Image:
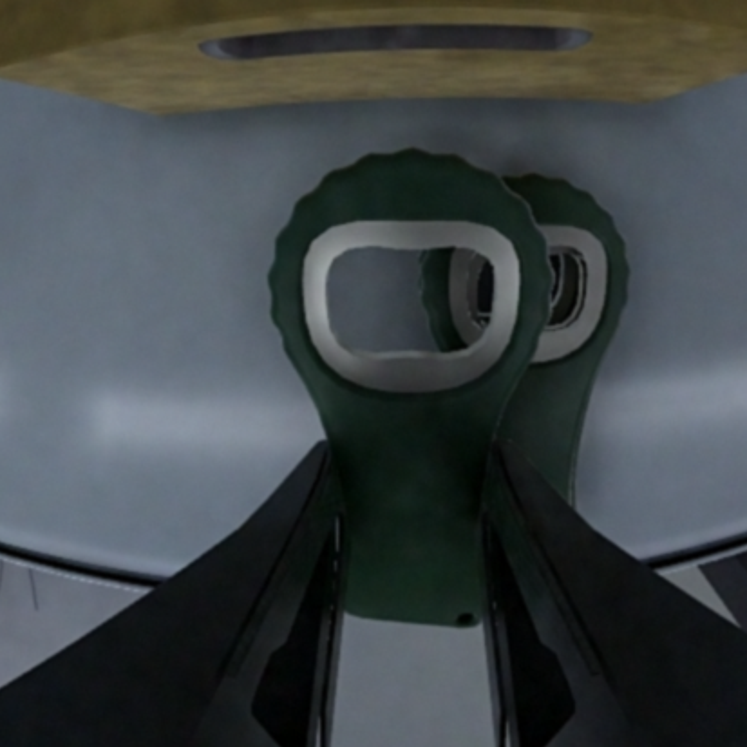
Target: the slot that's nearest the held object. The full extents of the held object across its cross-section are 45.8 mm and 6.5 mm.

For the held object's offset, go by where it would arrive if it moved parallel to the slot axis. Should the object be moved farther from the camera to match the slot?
No

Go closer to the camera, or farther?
Closer.

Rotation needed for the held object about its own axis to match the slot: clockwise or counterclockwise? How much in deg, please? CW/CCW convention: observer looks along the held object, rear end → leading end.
counterclockwise, 1 degree

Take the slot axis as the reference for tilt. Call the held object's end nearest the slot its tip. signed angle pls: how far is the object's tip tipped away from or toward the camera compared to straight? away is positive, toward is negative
-8°

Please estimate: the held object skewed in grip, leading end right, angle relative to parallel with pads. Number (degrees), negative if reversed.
-1
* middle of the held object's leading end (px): (409, 147)
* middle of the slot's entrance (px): (394, 38)
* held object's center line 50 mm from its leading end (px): (415, 436)
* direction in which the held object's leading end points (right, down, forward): [-0.03, -0.96, -0.28]
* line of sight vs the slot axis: 74 degrees
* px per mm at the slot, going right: 7.0
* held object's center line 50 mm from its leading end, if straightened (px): (415, 458)
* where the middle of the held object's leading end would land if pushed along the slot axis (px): (406, 44)
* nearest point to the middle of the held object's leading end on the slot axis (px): (396, 145)
